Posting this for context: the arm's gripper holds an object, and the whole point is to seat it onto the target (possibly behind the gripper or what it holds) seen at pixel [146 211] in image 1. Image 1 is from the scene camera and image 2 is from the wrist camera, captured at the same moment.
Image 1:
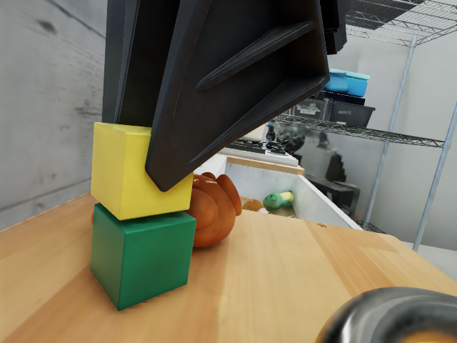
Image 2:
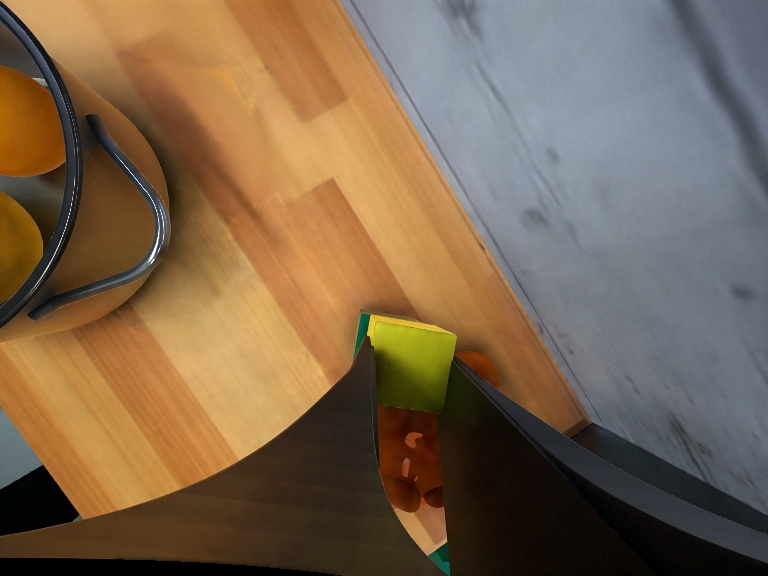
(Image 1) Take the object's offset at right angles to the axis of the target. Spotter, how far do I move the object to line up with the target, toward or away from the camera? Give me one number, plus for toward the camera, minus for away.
+2.9 mm
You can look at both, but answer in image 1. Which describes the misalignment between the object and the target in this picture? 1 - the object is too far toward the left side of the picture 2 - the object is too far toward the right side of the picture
1
